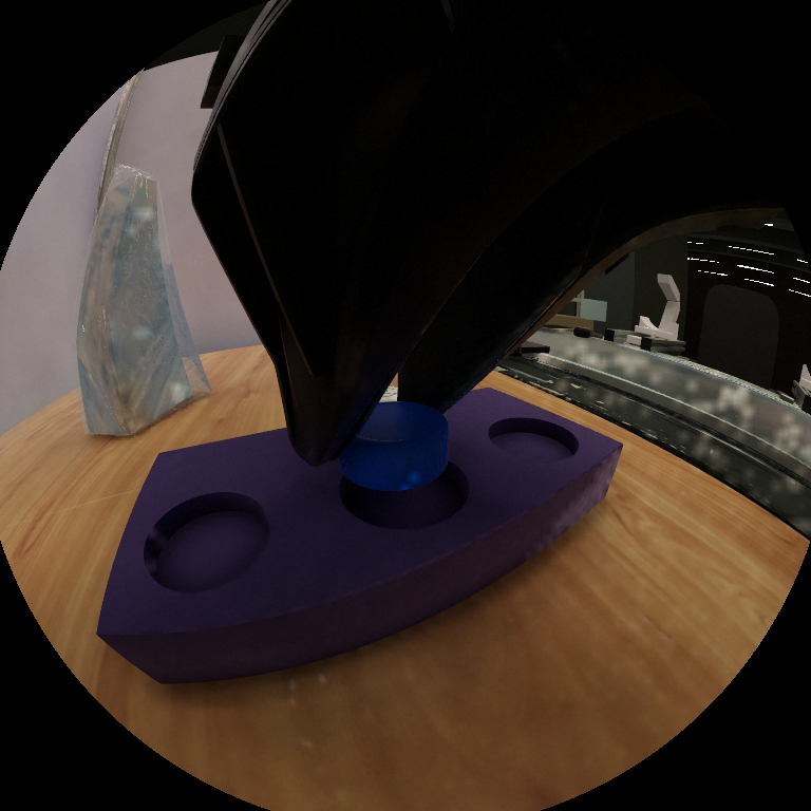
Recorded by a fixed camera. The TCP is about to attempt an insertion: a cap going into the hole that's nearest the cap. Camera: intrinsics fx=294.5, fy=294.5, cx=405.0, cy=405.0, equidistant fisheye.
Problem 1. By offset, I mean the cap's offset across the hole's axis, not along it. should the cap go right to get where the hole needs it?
yes
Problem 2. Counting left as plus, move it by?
-2.8 mm
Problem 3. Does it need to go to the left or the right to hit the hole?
right
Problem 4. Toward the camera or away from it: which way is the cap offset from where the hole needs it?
Away
